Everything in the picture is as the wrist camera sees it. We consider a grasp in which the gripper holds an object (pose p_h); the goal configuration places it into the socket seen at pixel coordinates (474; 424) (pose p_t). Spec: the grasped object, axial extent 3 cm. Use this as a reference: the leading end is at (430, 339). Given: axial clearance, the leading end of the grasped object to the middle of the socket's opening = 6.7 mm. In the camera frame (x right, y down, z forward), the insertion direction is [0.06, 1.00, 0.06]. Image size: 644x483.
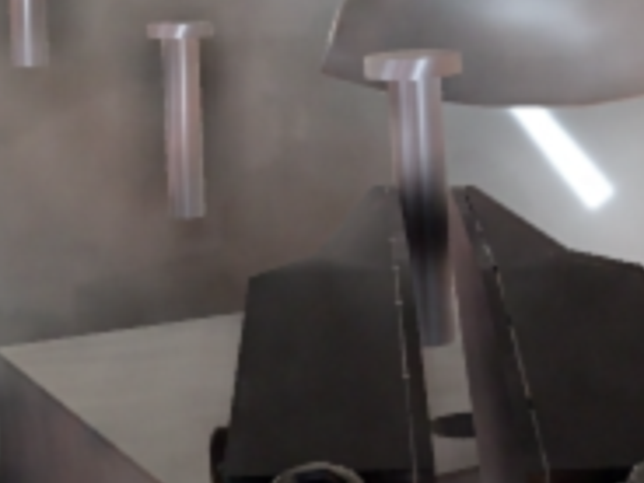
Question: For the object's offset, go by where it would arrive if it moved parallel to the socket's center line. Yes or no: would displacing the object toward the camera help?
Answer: Yes

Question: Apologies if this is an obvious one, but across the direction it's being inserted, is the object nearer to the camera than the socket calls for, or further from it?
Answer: further

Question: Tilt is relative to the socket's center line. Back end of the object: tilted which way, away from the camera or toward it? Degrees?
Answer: Toward the camera, 6.1°

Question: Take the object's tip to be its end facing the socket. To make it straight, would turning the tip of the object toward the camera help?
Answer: Yes

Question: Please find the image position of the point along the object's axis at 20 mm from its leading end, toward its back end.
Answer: (418, 151)

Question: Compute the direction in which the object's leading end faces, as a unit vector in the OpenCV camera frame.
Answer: [0.07, 0.98, 0.16]

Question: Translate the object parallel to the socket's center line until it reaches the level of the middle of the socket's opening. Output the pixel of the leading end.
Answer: (434, 402)

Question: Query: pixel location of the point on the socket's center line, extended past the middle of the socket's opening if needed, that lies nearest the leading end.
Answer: (470, 356)
